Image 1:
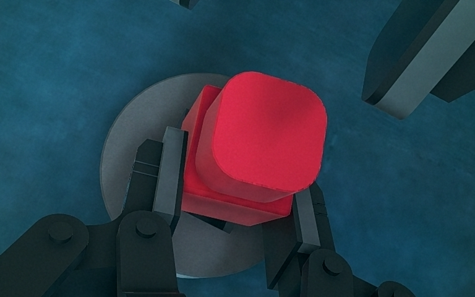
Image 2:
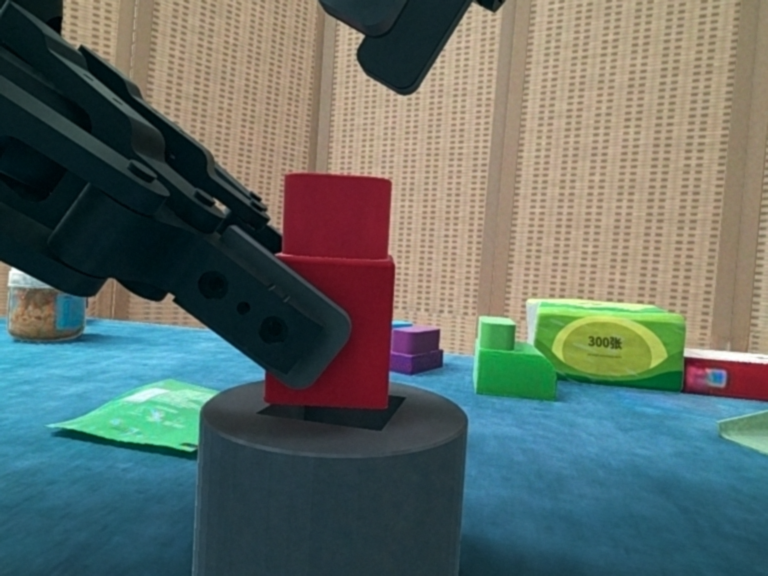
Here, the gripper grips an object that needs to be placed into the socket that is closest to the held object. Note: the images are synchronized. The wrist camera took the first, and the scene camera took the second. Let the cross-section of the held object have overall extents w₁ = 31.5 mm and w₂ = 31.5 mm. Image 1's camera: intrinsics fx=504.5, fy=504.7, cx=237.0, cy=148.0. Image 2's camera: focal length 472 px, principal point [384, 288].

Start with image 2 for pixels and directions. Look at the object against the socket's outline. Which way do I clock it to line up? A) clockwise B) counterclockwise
A
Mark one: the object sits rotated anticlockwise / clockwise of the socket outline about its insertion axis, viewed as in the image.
anticlockwise
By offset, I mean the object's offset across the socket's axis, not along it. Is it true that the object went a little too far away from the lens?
No
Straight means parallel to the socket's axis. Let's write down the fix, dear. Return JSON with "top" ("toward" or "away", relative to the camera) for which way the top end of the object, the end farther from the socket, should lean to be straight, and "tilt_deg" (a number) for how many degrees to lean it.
{"top": "away", "tilt_deg": 5}
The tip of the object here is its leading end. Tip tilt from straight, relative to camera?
5° away from the camera.
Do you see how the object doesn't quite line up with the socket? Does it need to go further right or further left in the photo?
It needs to go further right.
